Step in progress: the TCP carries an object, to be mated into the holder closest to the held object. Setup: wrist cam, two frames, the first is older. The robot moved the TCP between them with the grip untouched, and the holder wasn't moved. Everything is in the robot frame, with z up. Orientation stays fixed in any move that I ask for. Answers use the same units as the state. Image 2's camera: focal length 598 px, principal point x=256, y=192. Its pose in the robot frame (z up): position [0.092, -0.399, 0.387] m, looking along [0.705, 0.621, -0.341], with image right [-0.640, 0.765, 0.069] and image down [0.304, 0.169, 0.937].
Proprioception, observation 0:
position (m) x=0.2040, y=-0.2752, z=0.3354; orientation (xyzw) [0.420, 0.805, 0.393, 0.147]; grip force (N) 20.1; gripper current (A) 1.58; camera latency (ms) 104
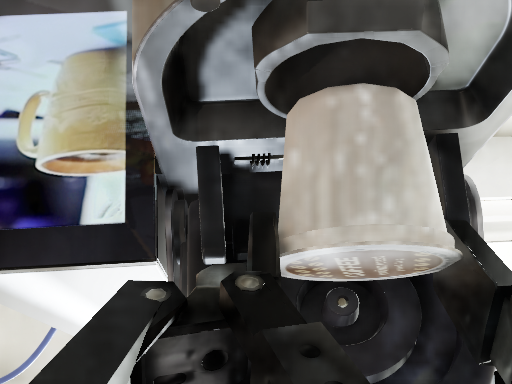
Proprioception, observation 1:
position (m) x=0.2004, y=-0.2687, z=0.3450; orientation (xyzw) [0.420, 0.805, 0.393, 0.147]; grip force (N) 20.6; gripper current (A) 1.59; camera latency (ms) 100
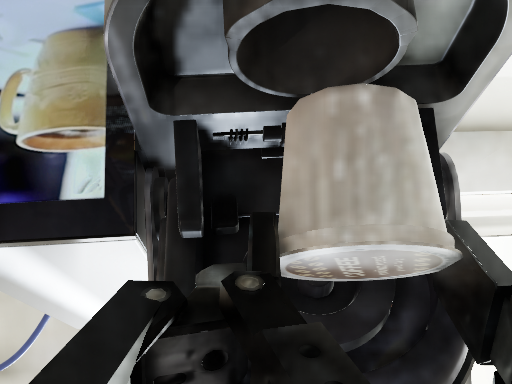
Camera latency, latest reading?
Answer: 100 ms
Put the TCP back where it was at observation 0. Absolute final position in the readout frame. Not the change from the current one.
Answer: x=0.2040, y=-0.2752, z=0.3354
